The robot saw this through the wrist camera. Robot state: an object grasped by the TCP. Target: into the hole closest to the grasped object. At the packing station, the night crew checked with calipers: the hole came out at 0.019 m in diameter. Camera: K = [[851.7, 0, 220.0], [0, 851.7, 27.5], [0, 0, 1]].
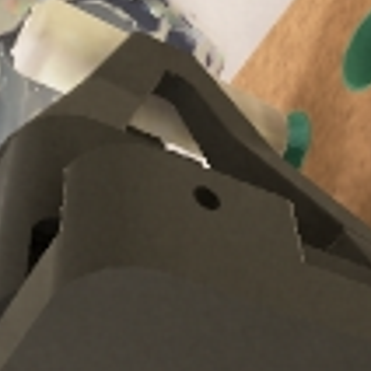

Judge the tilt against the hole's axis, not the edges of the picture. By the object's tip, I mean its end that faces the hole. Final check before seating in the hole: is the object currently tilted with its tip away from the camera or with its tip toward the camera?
It is tilted with its tip 4° toward the camera.
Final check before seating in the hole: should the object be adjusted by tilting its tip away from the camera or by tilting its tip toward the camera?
It should be adjusted by tilting its tip 4° away from the camera.
